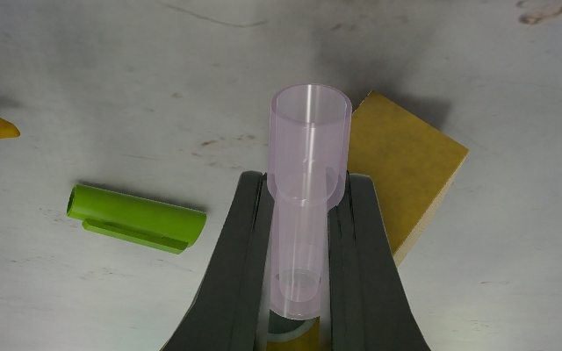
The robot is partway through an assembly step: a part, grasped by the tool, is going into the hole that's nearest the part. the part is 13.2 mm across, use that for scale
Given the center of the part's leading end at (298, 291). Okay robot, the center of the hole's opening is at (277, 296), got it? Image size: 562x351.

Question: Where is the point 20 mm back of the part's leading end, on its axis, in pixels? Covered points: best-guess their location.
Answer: (304, 208)

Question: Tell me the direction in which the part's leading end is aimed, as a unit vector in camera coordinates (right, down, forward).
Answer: [-0.03, 0.78, 0.62]

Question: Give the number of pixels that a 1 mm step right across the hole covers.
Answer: 5.3

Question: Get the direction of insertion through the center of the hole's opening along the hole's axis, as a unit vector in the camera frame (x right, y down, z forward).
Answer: [0.02, 0.40, 0.92]

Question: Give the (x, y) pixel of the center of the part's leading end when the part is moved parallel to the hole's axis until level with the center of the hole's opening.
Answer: (298, 298)

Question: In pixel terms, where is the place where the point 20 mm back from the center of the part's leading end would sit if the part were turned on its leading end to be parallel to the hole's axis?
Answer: (298, 260)

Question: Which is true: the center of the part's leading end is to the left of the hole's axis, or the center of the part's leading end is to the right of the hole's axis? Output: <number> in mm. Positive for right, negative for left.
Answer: 4

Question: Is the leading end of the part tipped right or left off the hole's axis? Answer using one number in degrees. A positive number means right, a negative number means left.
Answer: -3

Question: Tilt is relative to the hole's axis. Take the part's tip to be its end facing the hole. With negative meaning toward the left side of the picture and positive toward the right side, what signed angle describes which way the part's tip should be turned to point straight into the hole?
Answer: +3°

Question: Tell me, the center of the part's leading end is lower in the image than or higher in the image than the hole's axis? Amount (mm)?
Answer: 0 mm

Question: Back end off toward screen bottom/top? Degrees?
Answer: Toward screen top, 28°
